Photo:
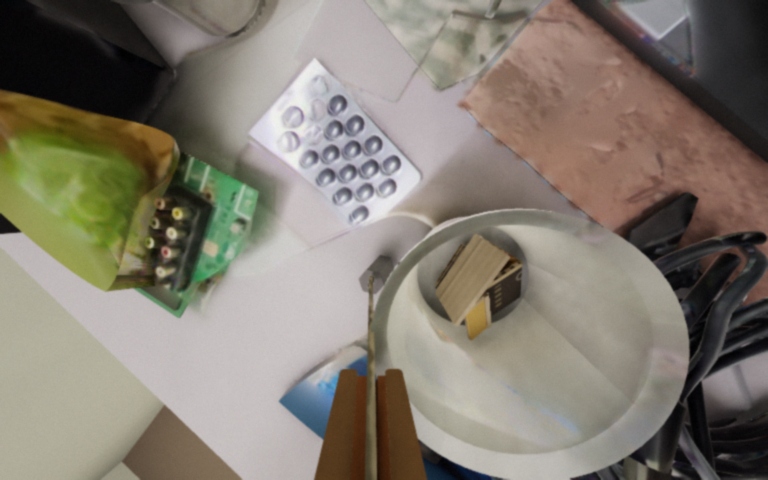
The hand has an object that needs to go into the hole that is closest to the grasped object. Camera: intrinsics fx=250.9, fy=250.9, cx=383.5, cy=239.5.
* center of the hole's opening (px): (371, 282)
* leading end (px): (370, 277)
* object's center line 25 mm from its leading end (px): (370, 299)
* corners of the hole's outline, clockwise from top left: (369, 275), (374, 277), (372, 288), (367, 287)
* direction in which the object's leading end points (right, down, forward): [-0.05, -0.24, 0.97]
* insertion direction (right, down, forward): [0.18, -0.15, 0.97]
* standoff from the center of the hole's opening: 0.0017 m
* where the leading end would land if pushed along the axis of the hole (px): (371, 276)
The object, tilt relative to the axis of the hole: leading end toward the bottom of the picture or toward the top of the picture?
up
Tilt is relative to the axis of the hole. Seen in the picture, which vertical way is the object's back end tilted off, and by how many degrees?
Down, 5°
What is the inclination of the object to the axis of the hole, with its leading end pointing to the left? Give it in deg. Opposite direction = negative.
+13
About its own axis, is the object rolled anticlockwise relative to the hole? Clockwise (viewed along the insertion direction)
yes
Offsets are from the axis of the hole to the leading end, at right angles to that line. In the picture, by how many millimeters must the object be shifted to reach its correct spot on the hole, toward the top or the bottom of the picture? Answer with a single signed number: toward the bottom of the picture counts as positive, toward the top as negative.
+3.0 mm
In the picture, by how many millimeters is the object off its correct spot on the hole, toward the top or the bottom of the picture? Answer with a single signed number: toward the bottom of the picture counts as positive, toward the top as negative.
-3.0 mm
